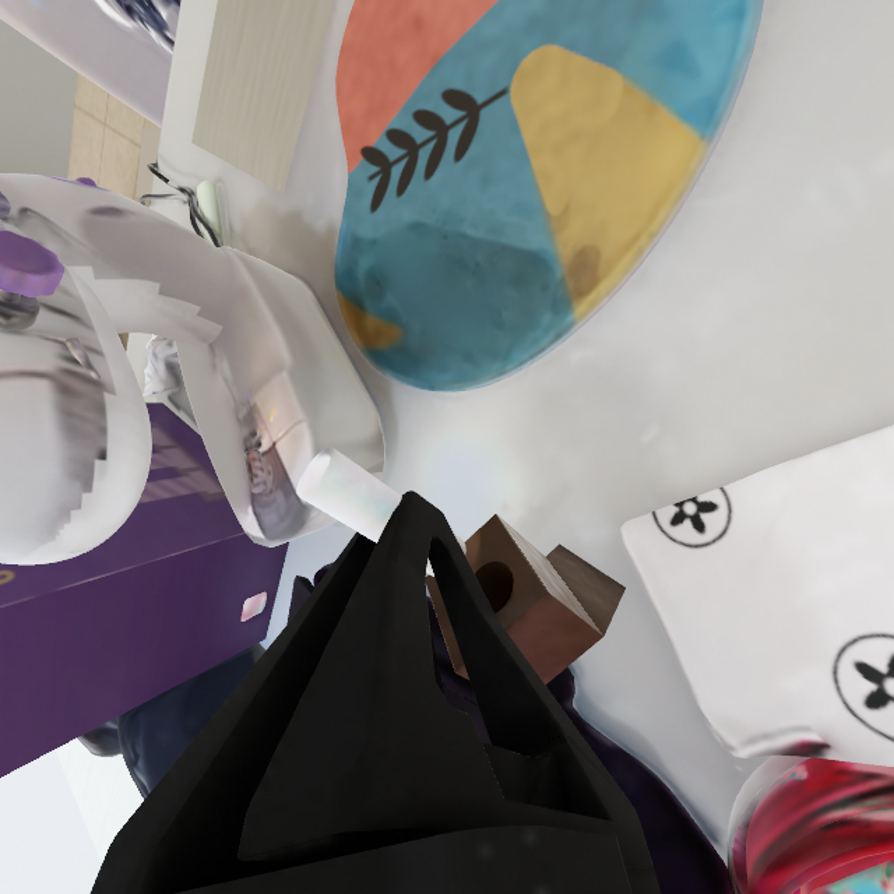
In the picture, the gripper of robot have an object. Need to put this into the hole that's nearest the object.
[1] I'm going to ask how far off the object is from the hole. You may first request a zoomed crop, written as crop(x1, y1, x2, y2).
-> crop(270, 400, 580, 710)
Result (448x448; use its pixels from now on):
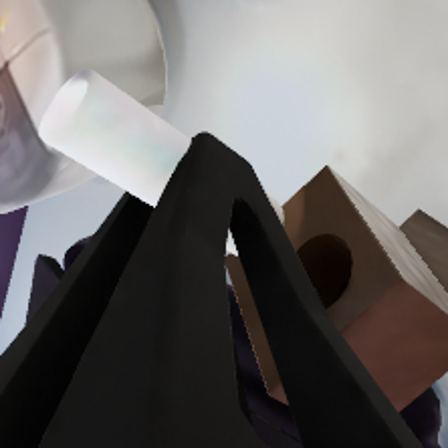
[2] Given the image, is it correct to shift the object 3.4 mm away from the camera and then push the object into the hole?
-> Yes. It's already straight, so go ahead.
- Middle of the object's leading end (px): [258, 228]
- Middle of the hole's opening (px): [317, 272]
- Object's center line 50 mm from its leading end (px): [66, 103]
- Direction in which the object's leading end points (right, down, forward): [0.64, 0.56, 0.53]
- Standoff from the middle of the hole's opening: 25.3 mm
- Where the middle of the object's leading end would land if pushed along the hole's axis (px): [327, 277]
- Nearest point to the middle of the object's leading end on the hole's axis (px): [249, 223]
